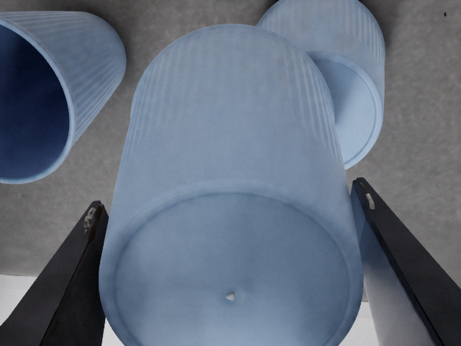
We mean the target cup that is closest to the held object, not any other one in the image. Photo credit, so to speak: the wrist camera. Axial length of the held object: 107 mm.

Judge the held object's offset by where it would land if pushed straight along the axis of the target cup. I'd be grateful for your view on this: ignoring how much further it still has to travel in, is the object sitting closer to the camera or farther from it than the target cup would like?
farther
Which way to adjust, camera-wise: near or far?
Near.
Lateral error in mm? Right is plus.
-32.7 mm
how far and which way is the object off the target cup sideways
32.7 mm left
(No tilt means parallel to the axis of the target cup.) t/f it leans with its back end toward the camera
true
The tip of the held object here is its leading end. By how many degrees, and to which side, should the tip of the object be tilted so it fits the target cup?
8° to the right
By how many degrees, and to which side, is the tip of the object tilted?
8° to the left
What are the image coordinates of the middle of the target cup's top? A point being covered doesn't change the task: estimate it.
(314, 118)
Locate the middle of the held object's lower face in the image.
(232, 128)
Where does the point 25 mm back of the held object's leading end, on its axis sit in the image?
(232, 151)
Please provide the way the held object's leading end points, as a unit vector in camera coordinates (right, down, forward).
[0.01, -0.43, 0.90]
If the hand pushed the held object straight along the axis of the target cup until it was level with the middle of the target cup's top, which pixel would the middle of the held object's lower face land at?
(235, 120)
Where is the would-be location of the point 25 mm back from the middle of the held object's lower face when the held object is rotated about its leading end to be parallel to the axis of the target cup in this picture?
(221, 152)
